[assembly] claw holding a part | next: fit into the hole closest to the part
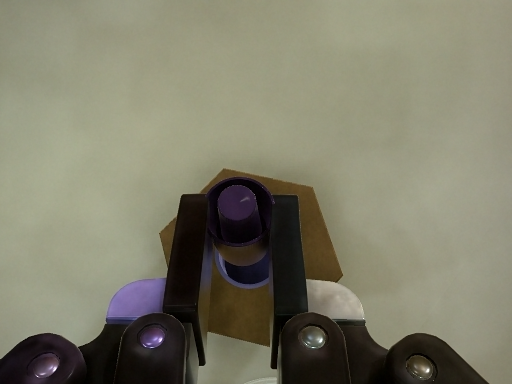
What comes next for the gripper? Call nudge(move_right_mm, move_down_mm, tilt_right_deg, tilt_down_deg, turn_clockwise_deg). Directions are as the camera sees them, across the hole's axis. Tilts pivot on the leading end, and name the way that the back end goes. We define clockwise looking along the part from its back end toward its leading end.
nudge(0.8, 1.6, -1, 8, 0)

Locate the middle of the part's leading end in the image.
[243, 239]

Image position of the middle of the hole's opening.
[249, 253]

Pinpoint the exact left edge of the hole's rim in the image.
[218, 253]

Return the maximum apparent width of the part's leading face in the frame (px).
55 px

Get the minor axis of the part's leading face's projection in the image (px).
52 px

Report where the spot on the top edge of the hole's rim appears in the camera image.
[249, 223]

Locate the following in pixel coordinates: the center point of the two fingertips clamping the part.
[238, 221]

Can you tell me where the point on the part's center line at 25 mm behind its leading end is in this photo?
[237, 207]

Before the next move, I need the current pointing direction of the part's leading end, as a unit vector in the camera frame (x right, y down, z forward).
[0.03, 0.40, 0.92]

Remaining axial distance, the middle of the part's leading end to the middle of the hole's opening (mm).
Unclear when looking along the axis: roughly 8 to 26 mm. A look from the side would help.

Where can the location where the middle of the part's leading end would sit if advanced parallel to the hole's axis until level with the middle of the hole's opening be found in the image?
[246, 248]
